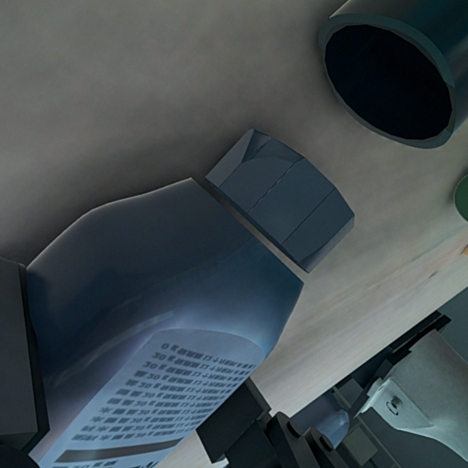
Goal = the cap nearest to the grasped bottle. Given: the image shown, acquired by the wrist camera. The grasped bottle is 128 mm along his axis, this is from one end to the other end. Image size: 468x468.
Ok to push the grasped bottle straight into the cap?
No. Swing the grasped bottle's tail end 4° away from the camera, pivoting on its leading end. Then slide it straight in.
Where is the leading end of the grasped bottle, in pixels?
(298, 179)
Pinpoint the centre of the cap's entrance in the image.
(380, 89)
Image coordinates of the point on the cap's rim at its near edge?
(418, 48)
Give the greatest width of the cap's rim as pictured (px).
146
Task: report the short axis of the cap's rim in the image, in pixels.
88
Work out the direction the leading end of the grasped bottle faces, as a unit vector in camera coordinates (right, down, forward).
[0.68, -0.73, -0.03]
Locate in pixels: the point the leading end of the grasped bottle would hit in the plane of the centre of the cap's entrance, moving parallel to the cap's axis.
(381, 90)
